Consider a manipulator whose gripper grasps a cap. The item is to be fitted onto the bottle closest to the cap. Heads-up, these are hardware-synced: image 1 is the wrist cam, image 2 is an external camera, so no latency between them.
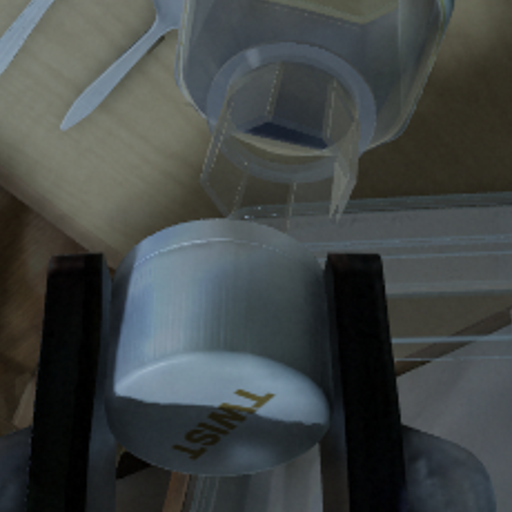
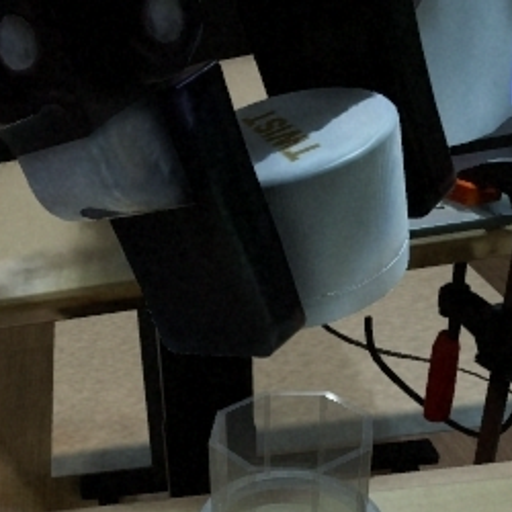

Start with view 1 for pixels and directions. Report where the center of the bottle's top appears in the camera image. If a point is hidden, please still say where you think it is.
(276, 181)
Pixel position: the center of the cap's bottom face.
(218, 299)
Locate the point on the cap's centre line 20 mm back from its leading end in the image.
(216, 415)
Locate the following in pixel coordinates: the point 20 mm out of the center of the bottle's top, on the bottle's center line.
(258, 264)
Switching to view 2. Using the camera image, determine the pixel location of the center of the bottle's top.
(289, 428)
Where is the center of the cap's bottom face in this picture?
(294, 270)
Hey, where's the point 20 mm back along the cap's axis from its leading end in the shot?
(281, 144)
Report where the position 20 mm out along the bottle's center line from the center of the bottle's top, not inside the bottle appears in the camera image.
(291, 317)
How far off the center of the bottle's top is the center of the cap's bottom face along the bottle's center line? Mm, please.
24.9 mm
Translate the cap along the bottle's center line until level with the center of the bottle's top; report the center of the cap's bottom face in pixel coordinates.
(292, 409)
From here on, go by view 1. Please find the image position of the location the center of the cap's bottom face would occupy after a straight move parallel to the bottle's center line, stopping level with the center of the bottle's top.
(245, 193)
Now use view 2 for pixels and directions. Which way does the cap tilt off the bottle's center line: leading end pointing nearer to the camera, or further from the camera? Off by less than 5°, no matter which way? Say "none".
further
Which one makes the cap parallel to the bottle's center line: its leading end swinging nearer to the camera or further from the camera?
nearer
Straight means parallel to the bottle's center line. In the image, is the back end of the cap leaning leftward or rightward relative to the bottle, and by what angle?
Leftward, 5.9°
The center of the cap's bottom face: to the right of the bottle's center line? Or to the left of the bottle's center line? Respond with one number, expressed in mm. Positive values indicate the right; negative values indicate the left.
0.3
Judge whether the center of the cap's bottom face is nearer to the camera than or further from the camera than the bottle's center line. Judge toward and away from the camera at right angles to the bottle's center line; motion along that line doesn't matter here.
further
